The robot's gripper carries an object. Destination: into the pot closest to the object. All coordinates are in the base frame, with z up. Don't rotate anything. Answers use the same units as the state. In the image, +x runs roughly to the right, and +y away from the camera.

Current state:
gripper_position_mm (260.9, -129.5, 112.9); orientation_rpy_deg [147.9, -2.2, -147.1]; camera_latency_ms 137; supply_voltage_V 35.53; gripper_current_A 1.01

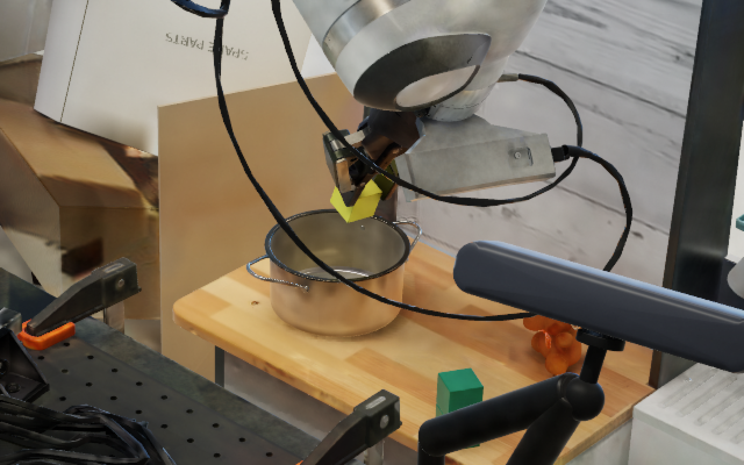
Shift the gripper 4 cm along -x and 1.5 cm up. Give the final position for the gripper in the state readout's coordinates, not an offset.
(220.9, -129.5, 127.9)
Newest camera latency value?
137 ms
